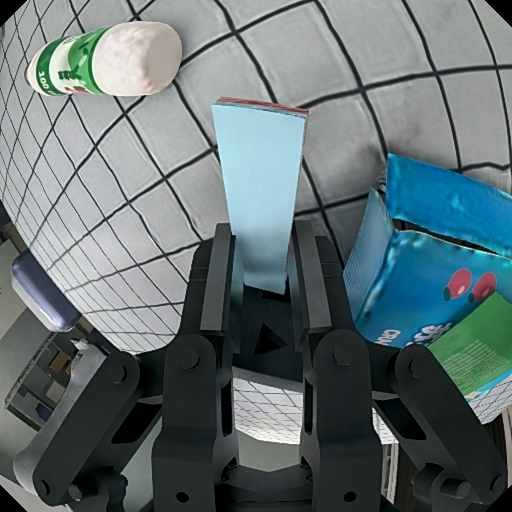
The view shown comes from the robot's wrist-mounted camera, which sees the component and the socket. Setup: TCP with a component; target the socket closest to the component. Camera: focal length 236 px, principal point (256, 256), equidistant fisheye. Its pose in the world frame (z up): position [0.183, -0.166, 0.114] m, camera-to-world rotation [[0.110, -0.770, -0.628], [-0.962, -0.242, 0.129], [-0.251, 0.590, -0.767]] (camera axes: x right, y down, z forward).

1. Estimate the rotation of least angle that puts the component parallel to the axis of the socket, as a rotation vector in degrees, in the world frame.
[-2, 12, 2]

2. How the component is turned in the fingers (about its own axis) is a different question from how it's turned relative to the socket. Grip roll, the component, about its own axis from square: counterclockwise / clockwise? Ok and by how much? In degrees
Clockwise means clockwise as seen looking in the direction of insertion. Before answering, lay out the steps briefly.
Across its leading end, its midline runs from (248, 268) to (287, 278)
Square in the fingers, that would run from (247, 274) to (288, 272)
So it's rolled about 17° clockwise
So: Clockwise, 17 deg

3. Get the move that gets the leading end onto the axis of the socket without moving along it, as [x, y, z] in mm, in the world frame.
[0.2, -7.1, 2.1]

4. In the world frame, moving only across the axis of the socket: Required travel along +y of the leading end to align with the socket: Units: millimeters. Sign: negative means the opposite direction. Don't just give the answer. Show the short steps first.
Move right ≈ 6.6 mm, along [0.14, -0.98, -0.17]
Move to the far side ≈ -3.4 mm, along [0.23, 0.20, -0.95]
y: 6.6 × -0.98 + -3.4 × 0.2 = -7.1 mm
So: -7.1

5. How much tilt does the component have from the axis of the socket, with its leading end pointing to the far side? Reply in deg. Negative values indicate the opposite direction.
12

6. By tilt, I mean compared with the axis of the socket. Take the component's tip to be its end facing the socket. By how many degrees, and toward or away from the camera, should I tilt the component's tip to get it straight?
12 degrees, toward the camera.

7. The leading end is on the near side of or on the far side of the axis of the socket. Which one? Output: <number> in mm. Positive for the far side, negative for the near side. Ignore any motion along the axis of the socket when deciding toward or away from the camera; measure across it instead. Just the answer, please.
3.4

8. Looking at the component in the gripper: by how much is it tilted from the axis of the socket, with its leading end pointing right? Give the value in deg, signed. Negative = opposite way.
0

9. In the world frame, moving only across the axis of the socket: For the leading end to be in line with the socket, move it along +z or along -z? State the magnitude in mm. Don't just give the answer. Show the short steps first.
Move right ≈ 6.6 mm, along [0.14, -0.98, -0.17]
Move to the far side ≈ -3.4 mm, along [0.23, 0.20, -0.95]
z: 6.6 × -0.17 + -3.4 × -0.95 = 2.1 mm
So: +z, 2.1 mm

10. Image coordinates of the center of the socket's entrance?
(282, 284)

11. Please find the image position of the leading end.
(268, 273)

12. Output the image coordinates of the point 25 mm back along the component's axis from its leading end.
(266, 245)

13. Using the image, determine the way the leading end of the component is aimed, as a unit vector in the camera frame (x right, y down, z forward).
[0.06, 0.44, 0.89]

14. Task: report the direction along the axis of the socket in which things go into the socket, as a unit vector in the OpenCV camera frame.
[0.05, 0.62, 0.78]

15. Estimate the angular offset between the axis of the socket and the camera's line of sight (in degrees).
31 deg

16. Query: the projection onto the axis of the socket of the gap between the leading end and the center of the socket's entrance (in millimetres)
3.6 mm

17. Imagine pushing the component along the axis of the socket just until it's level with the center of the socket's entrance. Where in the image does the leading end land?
(268, 277)

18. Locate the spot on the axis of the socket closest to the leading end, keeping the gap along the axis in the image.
(283, 280)

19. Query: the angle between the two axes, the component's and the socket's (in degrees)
12 deg
